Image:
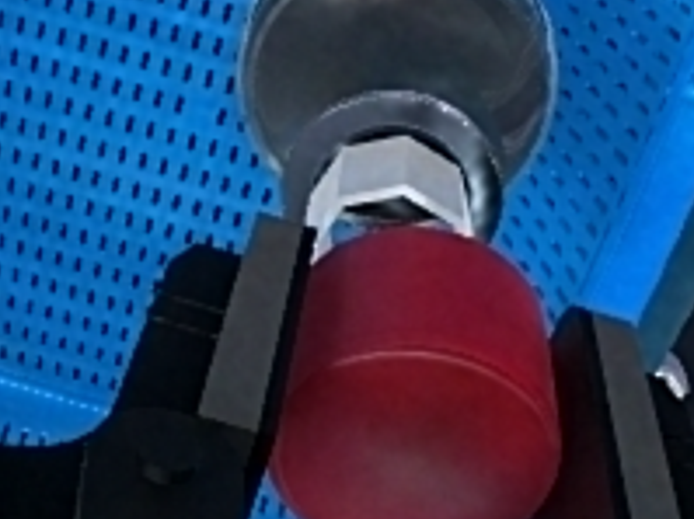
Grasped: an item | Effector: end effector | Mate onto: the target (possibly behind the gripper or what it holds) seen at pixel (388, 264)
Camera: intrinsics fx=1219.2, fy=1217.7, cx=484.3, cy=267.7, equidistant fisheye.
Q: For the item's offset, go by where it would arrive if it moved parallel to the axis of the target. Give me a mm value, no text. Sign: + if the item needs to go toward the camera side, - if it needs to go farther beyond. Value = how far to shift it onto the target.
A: -8

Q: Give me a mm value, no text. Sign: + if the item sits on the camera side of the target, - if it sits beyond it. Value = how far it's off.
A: 8

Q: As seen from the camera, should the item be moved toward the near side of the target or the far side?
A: far

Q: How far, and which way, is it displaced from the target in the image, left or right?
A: 3 mm right

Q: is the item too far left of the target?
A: no

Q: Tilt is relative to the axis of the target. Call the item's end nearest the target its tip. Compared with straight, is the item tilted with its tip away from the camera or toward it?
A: It's tilted with its tip toward the camera.

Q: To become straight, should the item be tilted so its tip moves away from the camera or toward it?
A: It should be tilted so its tip moves away from the camera.

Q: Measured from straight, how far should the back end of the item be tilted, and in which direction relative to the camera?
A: 4°, toward the camera
